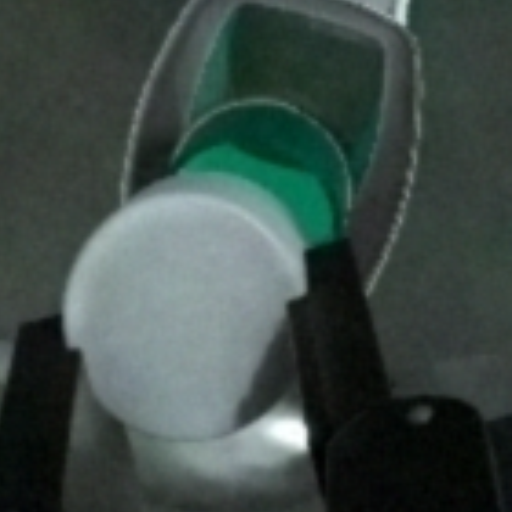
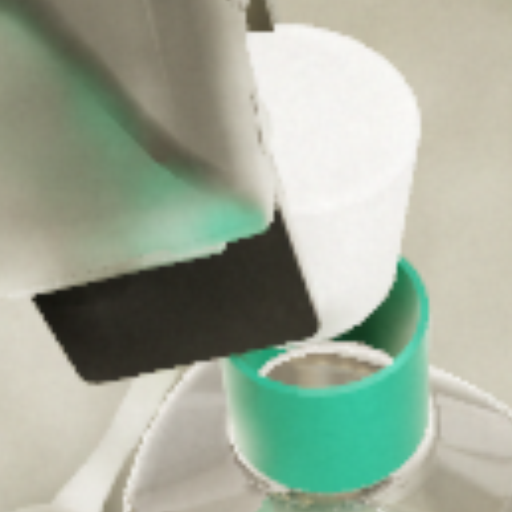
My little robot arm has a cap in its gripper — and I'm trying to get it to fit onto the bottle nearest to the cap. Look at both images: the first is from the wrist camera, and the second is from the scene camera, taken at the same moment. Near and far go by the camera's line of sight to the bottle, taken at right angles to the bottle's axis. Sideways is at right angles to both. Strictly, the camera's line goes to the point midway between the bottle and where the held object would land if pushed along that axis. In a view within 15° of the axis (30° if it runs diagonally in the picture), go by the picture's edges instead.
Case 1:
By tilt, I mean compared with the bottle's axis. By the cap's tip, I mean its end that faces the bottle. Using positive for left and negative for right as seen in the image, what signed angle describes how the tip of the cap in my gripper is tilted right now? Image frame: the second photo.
7°
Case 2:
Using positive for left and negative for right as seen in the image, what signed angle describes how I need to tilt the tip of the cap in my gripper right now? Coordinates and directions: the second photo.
-7°
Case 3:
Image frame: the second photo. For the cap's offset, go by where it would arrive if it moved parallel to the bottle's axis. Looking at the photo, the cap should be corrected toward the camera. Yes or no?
Yes
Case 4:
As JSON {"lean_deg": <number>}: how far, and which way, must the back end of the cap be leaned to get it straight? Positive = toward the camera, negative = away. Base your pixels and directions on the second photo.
{"lean_deg": -3}
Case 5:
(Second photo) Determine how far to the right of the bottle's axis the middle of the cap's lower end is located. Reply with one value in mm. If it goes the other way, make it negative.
-4.0
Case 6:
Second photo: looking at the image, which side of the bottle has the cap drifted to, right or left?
left
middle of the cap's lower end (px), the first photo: (205, 284)
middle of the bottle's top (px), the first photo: (245, 228)
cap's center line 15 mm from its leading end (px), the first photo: (187, 311)
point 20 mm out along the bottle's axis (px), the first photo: (224, 285)
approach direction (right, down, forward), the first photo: [0.09, -0.09, 0.99]
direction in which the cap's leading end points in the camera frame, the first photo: [0.08, 0.04, 1.00]
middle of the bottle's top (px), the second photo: (321, 310)
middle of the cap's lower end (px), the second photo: (273, 248)
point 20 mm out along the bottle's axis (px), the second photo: (309, 153)
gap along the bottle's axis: 3.7 mm
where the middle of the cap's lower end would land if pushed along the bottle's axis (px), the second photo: (275, 275)
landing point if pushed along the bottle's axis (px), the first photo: (209, 274)
